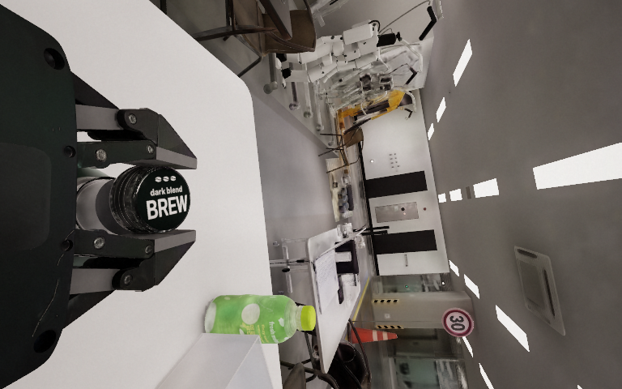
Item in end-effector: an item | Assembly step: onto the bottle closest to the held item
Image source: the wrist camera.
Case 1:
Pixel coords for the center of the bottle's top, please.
(127, 206)
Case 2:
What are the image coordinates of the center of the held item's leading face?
(142, 199)
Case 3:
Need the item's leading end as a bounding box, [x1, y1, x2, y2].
[107, 165, 170, 232]
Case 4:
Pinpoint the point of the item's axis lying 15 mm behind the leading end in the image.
(162, 199)
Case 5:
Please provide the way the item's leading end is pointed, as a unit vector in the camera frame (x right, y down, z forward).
[-0.95, 0.01, 0.31]
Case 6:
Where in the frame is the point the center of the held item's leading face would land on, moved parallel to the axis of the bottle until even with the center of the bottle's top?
(130, 201)
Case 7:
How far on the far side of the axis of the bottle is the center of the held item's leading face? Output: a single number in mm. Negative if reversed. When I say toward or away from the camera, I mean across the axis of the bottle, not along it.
2.5
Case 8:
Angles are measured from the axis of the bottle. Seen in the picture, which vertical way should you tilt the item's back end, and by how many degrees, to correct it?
Up, 8°
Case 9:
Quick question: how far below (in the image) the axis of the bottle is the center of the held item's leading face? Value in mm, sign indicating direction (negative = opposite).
-2.5
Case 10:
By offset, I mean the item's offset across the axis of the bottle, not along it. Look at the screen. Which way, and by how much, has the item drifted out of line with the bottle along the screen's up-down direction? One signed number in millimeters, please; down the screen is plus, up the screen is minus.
-2.5 mm
